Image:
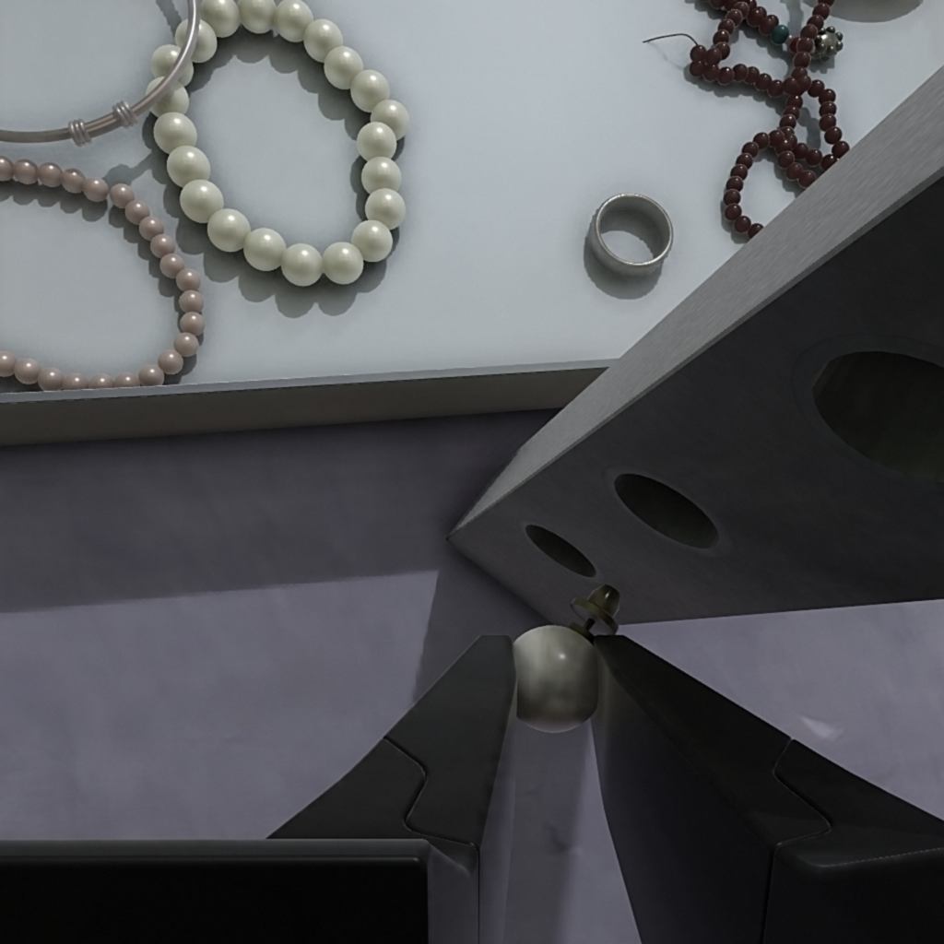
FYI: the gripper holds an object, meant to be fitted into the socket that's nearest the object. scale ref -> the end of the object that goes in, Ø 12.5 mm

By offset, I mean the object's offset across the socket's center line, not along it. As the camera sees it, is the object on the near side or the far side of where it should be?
the far side
